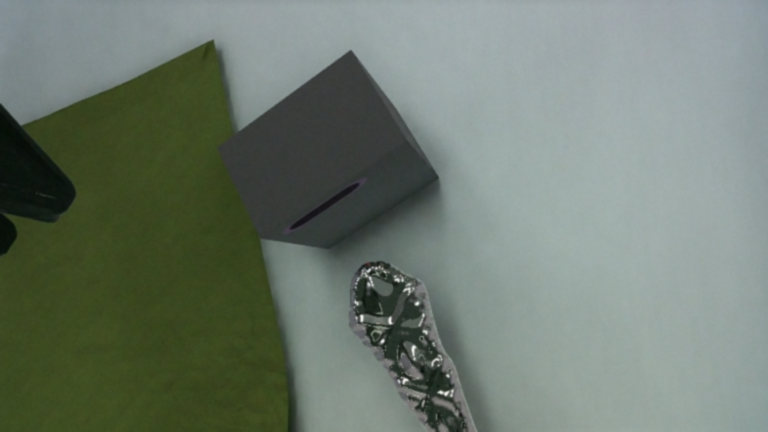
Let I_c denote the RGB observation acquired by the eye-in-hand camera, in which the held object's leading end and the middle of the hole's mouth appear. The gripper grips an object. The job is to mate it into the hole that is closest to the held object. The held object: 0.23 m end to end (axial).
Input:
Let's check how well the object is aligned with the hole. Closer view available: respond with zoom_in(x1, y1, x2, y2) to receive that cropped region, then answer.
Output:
zoom_in(150, 22, 560, 432)
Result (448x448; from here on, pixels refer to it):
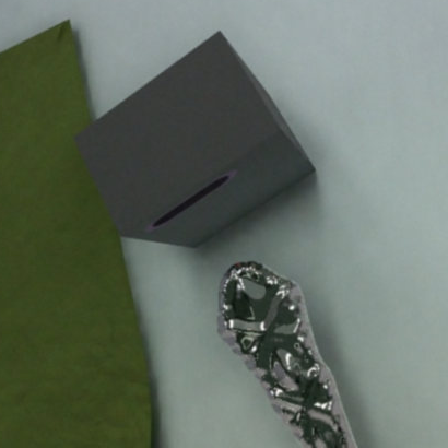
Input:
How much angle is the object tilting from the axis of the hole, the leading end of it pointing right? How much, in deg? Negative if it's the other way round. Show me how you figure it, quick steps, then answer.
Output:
Leading end at (233, 265)
30 mm back along its center line: (288, 364)
If it were straight, that would be at (287, 365)
The difference has a component of 2.0 px right
At about 3.86 px/mm, that's 2.0 / 3.86 = 0.5 mm
Its back end leans asin(0.5 / 30) = 1° that way, so its leading end points left
Final answer: -1
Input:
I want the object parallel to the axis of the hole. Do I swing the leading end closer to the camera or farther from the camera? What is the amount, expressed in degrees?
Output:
1° farther
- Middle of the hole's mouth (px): (190, 201)
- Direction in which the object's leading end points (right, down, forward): [-0.49, -0.84, 0.24]
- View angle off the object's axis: 80°
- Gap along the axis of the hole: 22.2 mm
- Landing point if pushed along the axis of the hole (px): (197, 198)
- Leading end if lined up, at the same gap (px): (226, 269)
